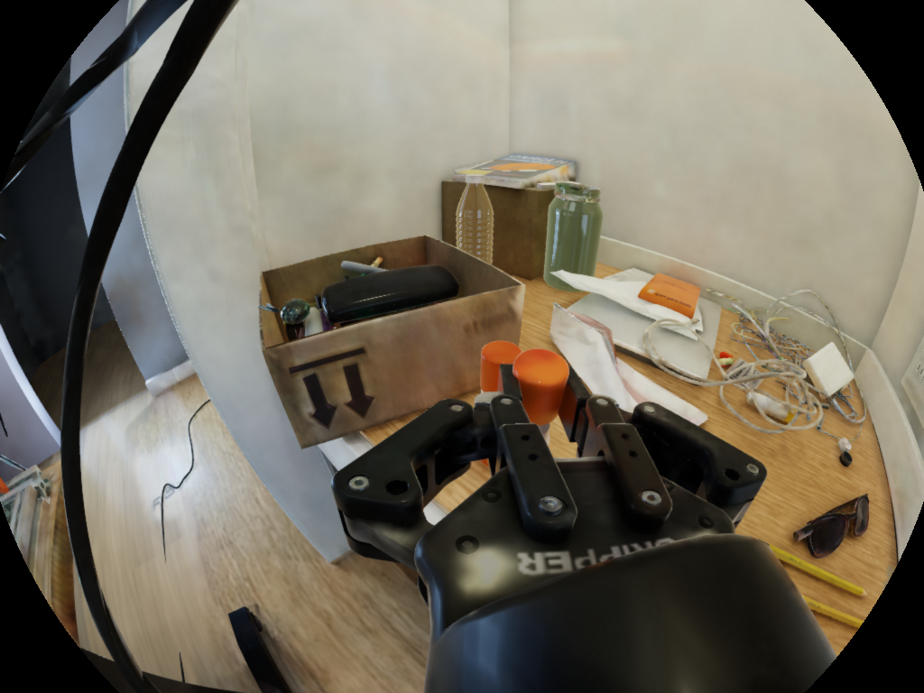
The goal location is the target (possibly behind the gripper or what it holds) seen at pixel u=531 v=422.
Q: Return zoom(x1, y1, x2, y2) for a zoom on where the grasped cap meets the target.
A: zoom(490, 350, 640, 500)
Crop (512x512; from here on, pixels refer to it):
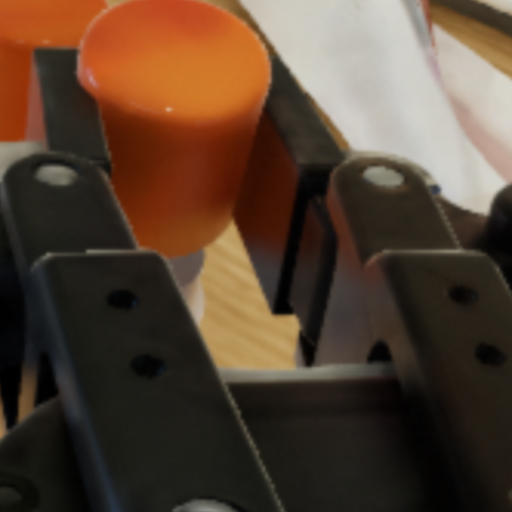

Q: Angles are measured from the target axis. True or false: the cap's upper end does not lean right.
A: false

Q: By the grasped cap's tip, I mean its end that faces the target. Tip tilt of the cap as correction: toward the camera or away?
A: As correction, the tip should be tilted 4° toward the camera.

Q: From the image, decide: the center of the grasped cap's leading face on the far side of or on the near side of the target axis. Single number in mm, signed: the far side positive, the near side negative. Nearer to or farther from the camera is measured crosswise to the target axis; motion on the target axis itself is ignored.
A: -4.7
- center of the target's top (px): (141, 247)
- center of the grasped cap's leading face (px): (149, 191)
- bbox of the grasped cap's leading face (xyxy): [61, 128, 235, 260]
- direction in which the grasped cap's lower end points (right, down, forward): [0.00, 0.79, 0.62]
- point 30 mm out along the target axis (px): (166, 104)
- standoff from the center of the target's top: 16.9 mm
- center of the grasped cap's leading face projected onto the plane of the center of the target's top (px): (135, 267)
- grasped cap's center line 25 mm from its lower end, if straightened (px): (171, 57)
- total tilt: 5 degrees
